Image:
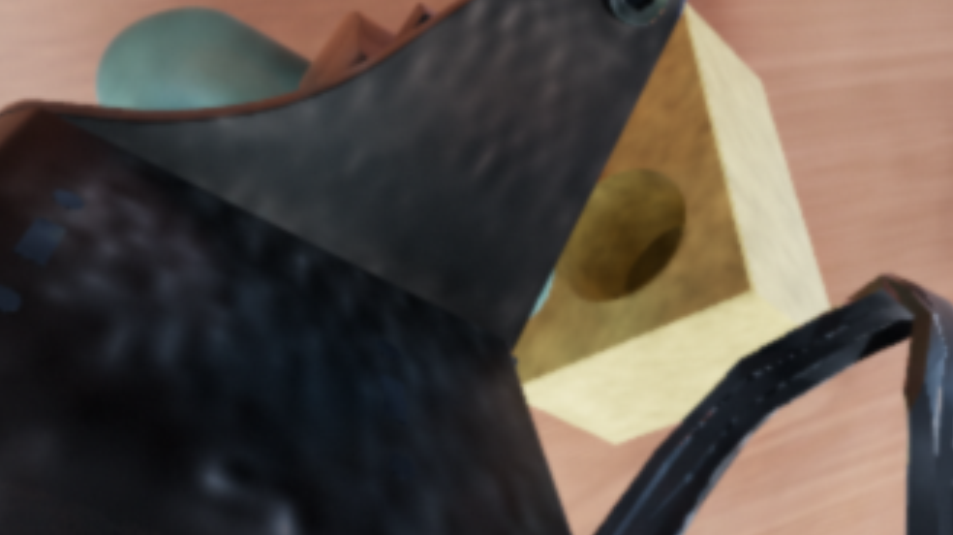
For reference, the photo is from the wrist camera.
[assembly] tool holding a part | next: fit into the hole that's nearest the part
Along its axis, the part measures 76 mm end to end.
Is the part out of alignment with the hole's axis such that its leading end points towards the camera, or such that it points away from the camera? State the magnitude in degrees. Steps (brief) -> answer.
If it were straight, the part would be seen about 46° from end-on
It's seen about 67° from end-on
Its back end leans 67 - 46 = 21° away from the camera, so its leading end points towards the camera
Answer: Towards, 21°
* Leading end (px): (540, 296)
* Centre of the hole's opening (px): (616, 233)
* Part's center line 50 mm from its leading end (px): (274, 135)
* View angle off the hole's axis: 44°
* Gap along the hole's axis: 8.7 mm
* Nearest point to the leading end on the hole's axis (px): (586, 212)
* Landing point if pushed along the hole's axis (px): (572, 315)
